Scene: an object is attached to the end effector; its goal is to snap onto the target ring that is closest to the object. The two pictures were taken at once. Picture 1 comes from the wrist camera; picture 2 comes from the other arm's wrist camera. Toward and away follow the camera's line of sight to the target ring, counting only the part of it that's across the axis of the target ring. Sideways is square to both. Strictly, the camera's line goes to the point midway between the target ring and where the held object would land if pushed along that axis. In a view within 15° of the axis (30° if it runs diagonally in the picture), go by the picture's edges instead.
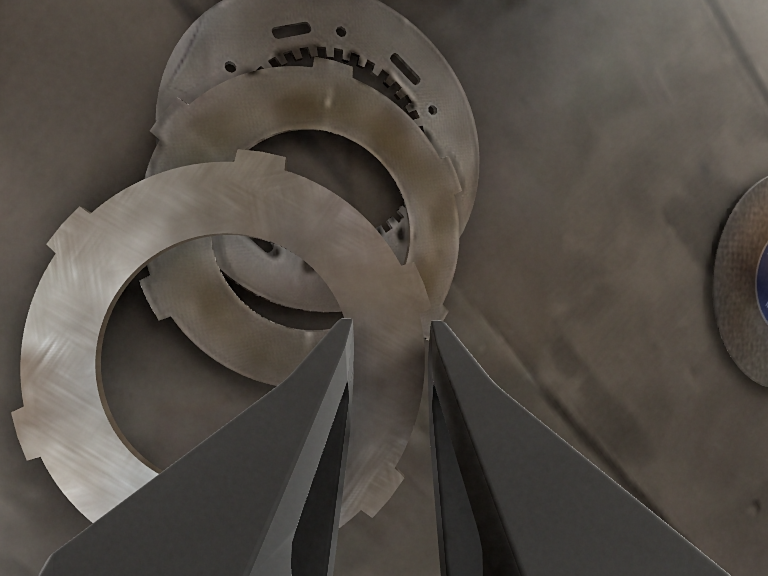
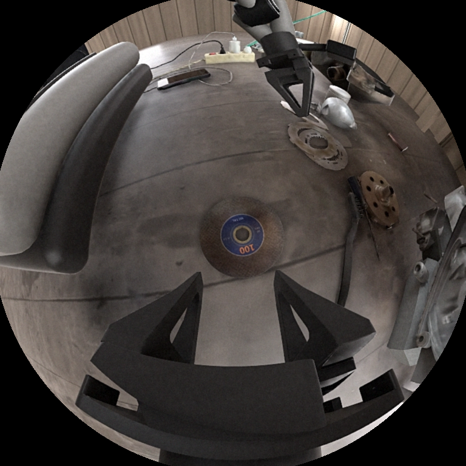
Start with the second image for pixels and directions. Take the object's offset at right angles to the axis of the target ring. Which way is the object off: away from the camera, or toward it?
away
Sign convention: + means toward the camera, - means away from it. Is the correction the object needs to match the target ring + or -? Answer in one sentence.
The correction is +.
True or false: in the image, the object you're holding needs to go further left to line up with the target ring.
False
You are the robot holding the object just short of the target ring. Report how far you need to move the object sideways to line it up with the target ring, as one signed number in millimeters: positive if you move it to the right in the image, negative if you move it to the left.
+31 mm
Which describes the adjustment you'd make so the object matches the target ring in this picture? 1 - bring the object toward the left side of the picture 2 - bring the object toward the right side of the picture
2
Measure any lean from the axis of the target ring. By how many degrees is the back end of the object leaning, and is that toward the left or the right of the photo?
7°, toward the right.
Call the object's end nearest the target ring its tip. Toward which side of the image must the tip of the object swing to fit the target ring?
Right
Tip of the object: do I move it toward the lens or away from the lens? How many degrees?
Away from the lens, 19°
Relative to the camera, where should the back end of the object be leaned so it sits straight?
Toward the camera
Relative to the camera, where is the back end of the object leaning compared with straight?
Away from the camera
